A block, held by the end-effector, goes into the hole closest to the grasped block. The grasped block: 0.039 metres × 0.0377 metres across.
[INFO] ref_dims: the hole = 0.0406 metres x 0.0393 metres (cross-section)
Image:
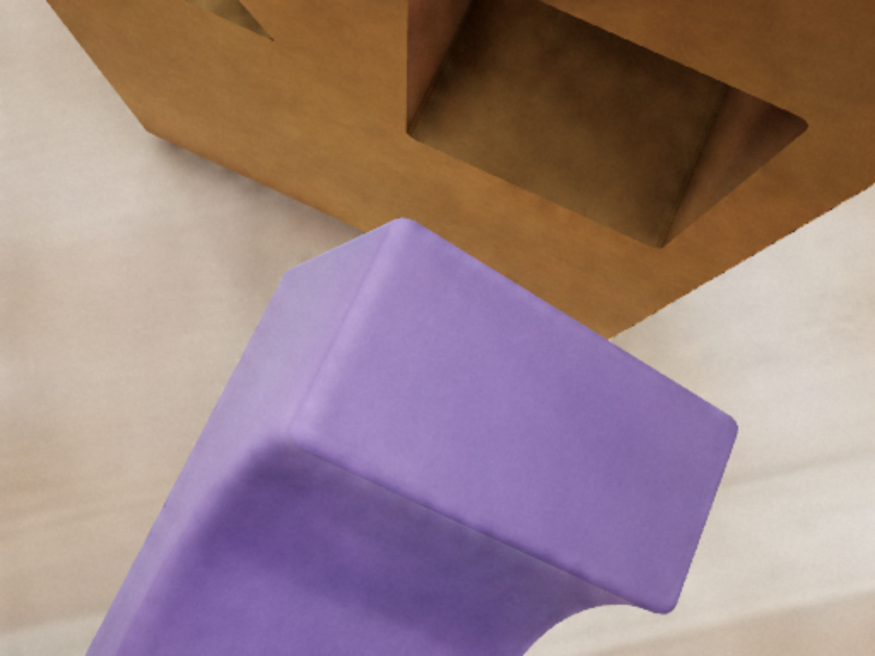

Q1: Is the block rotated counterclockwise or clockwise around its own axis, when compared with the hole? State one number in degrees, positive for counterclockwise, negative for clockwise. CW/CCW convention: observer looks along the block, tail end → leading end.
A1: -22
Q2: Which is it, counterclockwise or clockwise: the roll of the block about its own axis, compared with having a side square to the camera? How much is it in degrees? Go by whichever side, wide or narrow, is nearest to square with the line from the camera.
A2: clockwise, 24°
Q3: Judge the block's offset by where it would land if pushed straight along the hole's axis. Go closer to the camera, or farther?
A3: Farther.
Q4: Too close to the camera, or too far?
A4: Too close.
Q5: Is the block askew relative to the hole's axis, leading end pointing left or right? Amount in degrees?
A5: 0°
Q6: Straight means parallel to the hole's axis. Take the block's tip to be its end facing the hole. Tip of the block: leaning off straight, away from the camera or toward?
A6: Away
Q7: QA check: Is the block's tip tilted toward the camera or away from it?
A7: The tip is tilted 2° away from the camera.
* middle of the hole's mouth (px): (561, 130)
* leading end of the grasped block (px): (485, 332)
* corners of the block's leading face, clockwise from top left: (286, 265), (403, 207), (749, 421), (529, 399)
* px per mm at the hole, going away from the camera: 4.2
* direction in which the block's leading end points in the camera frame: [0.41, -0.89, 0.21]
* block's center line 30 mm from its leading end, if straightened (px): (361, 603)
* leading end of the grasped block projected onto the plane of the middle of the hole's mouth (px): (578, 127)
